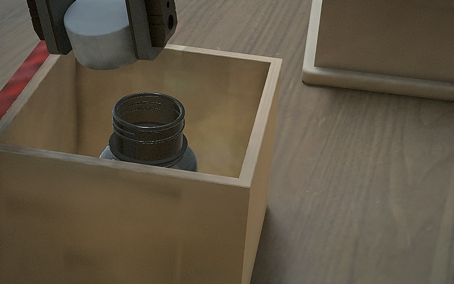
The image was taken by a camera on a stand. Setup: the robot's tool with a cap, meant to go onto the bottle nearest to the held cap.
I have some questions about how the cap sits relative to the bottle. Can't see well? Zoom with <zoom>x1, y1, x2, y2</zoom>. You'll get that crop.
<zoom>0, 0, 220, 220</zoom>
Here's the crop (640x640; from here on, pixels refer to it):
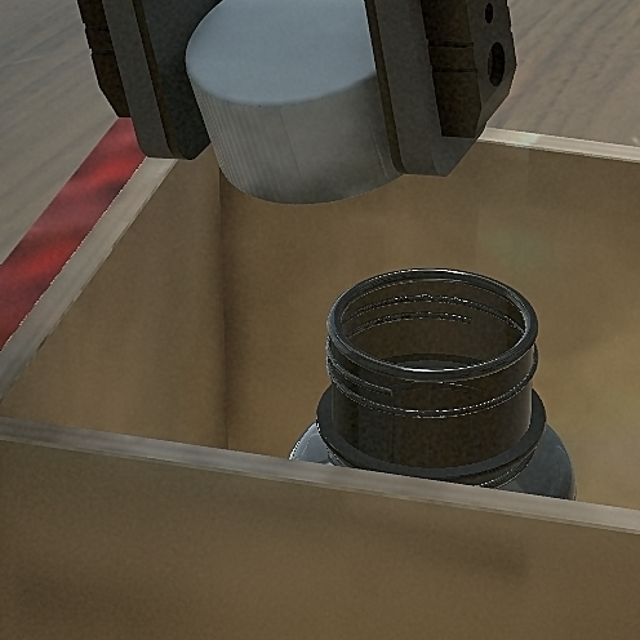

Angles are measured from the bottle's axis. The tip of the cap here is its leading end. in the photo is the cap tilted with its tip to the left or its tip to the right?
right

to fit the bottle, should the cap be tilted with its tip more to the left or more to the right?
left

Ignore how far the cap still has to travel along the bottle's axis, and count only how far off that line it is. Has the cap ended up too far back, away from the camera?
Yes

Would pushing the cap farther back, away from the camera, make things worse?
Yes

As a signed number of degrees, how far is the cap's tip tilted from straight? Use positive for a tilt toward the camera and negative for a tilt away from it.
-9°

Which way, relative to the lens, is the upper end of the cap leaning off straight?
Toward the lens

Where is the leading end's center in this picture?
(335, 129)

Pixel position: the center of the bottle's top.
(433, 317)

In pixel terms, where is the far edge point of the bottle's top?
(431, 264)

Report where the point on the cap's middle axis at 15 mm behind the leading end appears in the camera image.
(310, 49)

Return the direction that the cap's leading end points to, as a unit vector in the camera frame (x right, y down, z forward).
[0.16, 0.72, 0.67]

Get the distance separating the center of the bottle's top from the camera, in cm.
40.1 cm

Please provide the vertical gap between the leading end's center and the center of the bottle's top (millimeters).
25.5 mm

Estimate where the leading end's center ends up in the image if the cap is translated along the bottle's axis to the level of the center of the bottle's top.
(336, 274)
